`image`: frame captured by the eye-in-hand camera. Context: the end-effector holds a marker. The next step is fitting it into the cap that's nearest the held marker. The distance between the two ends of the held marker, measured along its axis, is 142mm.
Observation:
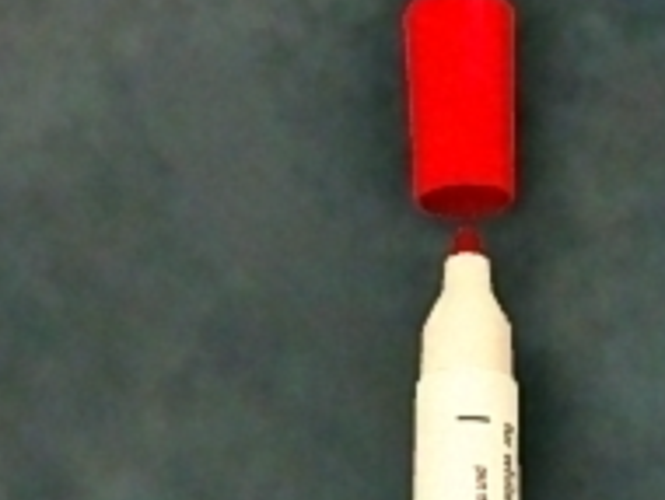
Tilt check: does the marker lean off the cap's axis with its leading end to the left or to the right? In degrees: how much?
1.9 degrees right
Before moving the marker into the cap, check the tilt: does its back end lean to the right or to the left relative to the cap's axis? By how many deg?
1.9 degrees left
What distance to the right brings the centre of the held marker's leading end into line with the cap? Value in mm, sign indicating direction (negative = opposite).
-0.2
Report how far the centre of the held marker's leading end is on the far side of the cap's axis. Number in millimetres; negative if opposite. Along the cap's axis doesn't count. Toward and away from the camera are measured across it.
-5.4
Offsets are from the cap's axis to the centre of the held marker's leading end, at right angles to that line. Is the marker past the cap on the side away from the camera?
No
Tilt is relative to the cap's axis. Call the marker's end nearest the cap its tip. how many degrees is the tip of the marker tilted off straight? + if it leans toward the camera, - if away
-11.2°
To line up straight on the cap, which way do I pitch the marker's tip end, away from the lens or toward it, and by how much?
Toward the lens, 11.2°
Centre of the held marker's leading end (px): [467, 228]
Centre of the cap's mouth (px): [465, 200]
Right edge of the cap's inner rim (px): [508, 199]
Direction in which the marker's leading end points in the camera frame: [0.00, -0.93, 0.38]
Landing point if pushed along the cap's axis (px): [465, 187]
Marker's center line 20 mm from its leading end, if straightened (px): [471, 358]
